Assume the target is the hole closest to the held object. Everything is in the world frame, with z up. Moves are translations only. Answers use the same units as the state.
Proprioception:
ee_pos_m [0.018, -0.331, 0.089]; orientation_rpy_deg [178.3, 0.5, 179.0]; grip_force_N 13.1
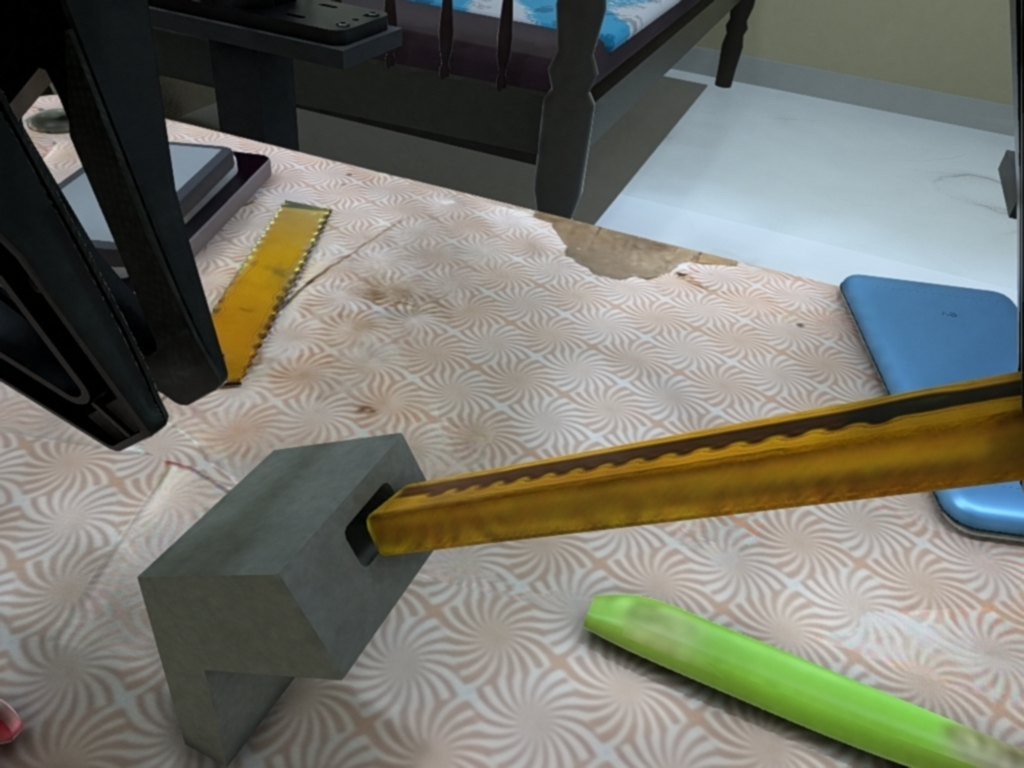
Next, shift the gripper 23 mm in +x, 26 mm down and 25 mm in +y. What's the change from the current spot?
[0.023, 0.025, -0.026]
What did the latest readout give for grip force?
13.1 N
